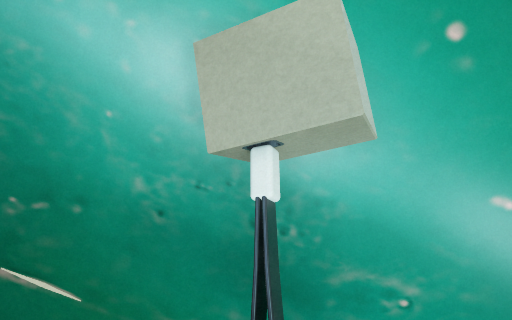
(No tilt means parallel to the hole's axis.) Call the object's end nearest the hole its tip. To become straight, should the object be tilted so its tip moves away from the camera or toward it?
It should be tilted so its tip moves toward the camera.
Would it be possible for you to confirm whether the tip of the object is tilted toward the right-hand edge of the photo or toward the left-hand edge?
It is tilted toward the right-hand edge.
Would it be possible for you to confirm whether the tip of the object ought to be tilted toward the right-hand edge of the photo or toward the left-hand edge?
It ought to be tilted toward the left-hand edge.
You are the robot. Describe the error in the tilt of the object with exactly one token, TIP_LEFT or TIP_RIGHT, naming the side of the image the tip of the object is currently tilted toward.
TIP_RIGHT
